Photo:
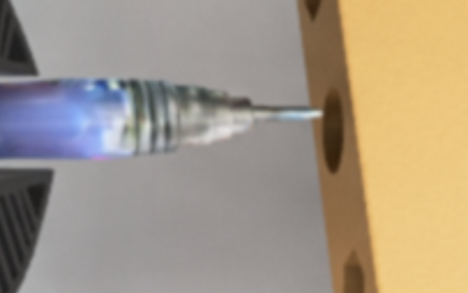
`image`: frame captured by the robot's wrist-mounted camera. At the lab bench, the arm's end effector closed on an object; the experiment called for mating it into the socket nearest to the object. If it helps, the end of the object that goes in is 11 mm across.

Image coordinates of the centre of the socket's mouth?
(332, 130)
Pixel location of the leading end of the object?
(322, 112)
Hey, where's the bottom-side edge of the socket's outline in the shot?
(332, 174)
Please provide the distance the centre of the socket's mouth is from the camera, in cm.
21.2 cm
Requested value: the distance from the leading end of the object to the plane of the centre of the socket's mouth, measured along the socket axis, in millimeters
3.4 mm
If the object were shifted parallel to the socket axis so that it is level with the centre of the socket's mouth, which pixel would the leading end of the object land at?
(344, 113)
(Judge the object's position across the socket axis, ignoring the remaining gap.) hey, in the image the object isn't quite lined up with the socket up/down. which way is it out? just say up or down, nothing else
up
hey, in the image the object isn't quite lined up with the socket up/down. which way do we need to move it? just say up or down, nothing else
down
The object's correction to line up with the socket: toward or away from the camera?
Away
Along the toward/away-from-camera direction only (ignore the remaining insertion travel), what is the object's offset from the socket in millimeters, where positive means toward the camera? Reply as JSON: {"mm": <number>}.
{"mm": 7.2}
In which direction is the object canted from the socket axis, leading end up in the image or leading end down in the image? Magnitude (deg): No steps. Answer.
Up, 3.1°
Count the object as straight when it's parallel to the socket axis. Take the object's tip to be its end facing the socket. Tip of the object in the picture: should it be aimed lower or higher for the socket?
lower
